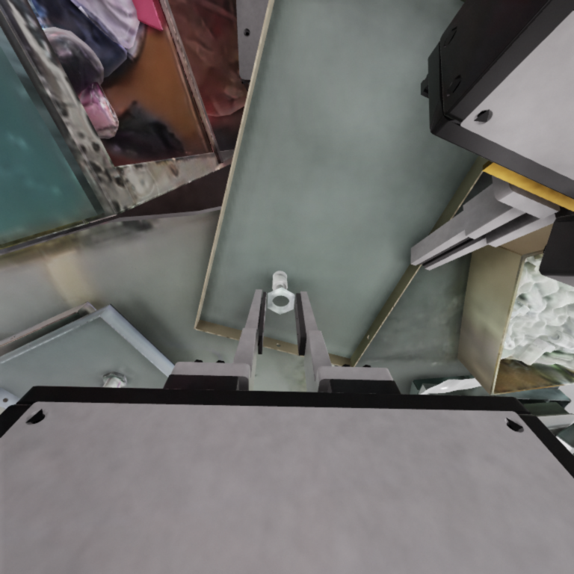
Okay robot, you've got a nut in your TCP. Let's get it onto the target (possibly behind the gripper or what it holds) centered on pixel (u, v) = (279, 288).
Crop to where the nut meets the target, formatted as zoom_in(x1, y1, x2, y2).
zoom_in(220, 260, 320, 360)
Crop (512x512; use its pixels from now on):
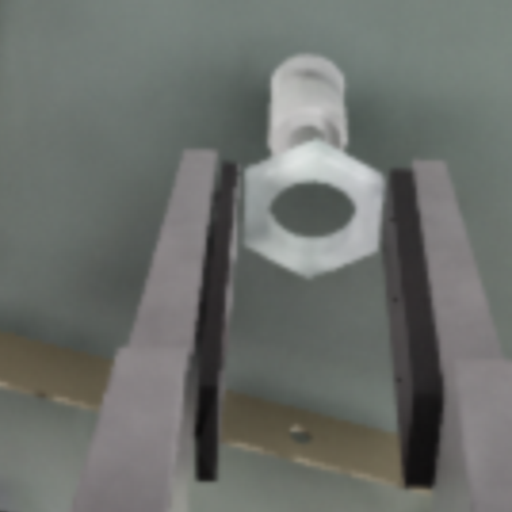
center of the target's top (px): (308,143)
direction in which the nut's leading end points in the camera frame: [-0.01, -0.53, 0.85]
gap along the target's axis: 20.5 mm
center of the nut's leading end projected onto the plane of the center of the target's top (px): (311,125)

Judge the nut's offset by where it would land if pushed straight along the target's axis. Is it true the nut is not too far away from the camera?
Yes

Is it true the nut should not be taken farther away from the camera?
No

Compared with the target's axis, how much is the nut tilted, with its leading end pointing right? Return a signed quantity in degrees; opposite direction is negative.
1
